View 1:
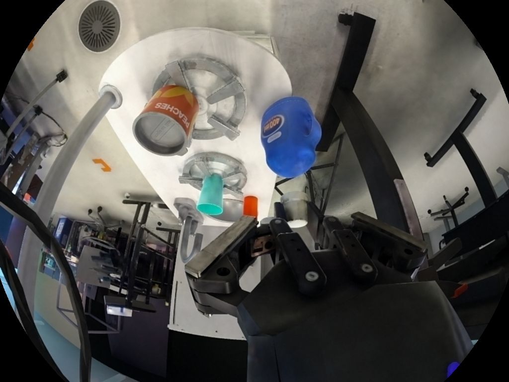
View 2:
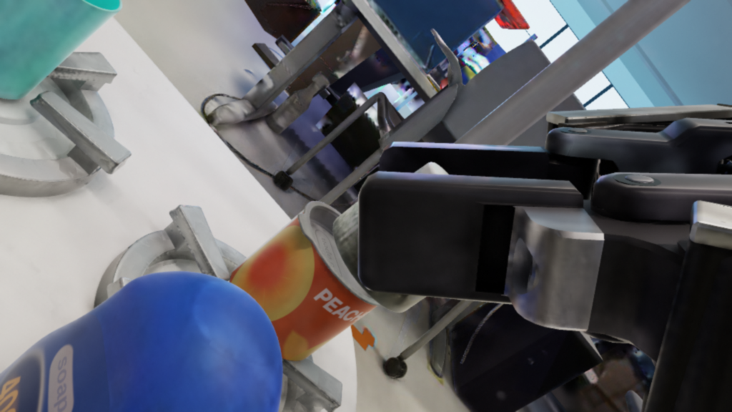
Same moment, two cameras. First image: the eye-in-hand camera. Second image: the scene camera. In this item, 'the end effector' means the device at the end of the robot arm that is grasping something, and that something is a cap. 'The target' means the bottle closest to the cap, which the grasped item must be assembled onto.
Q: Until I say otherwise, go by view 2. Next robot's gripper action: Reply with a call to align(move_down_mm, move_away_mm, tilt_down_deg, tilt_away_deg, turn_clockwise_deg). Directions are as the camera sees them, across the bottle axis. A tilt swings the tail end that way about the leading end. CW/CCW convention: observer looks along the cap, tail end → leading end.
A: align(-3.4, -5.0, 0, 1, 0)
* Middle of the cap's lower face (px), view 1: (294, 198)
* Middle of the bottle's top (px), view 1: (294, 173)
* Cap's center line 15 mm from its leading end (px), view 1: (295, 213)
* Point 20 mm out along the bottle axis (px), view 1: (296, 190)
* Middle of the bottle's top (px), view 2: (255, 331)
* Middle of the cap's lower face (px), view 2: (370, 263)
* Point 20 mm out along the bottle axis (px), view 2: (318, 284)
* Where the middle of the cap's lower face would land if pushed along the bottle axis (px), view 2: (273, 335)
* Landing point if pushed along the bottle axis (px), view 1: (291, 170)
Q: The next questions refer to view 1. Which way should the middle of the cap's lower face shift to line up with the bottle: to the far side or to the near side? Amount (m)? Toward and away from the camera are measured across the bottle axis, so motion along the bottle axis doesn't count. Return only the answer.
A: 0.005 m to the far side
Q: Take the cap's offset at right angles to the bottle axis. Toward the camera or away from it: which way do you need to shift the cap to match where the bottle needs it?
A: Away
